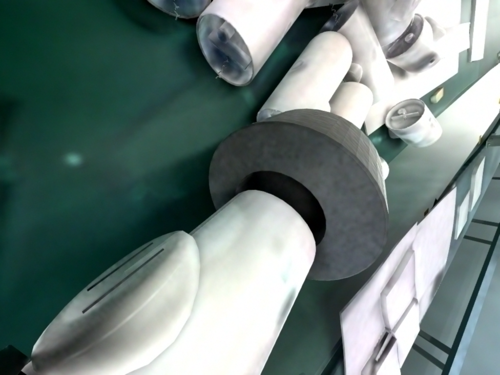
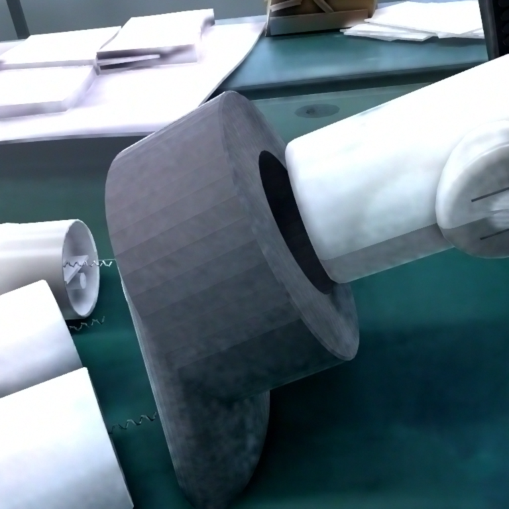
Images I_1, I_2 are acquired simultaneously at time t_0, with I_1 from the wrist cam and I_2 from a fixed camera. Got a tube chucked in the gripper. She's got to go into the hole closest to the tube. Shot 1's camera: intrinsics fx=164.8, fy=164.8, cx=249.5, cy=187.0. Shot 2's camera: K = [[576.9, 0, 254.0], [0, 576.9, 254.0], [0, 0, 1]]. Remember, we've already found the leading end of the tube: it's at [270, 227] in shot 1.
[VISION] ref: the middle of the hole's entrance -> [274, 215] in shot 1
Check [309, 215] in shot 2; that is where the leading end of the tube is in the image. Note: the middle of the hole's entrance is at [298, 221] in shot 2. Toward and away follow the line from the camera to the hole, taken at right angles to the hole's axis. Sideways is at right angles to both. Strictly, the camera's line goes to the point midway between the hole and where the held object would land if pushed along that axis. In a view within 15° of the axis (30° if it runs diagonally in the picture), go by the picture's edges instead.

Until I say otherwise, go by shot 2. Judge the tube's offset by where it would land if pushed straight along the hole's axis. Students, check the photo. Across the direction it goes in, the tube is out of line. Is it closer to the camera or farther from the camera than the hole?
Farther
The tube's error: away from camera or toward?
Away from the camera.
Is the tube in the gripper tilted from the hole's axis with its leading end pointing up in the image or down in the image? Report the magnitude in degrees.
5° up
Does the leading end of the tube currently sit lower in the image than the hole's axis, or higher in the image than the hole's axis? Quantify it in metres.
0.000 m
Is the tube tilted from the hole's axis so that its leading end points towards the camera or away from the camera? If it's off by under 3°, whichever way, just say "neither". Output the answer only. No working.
towards
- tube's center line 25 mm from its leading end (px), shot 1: [237, 268]
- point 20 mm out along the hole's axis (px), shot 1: [252, 245]
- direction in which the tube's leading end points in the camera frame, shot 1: [0.60, -0.50, 0.62]
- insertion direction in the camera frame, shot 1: [0.53, -0.46, 0.71]
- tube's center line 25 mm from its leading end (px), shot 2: [390, 185]
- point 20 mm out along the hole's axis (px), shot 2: [361, 192]
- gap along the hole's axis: 0.003 m
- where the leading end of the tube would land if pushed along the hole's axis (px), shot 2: [301, 218]
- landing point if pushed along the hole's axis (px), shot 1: [273, 223]
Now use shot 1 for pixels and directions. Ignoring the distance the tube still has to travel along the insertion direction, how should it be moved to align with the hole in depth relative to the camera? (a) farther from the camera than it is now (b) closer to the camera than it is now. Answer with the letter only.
b
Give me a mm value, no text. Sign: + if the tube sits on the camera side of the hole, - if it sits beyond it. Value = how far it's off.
-5
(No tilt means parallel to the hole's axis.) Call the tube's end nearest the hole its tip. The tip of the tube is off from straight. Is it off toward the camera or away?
toward
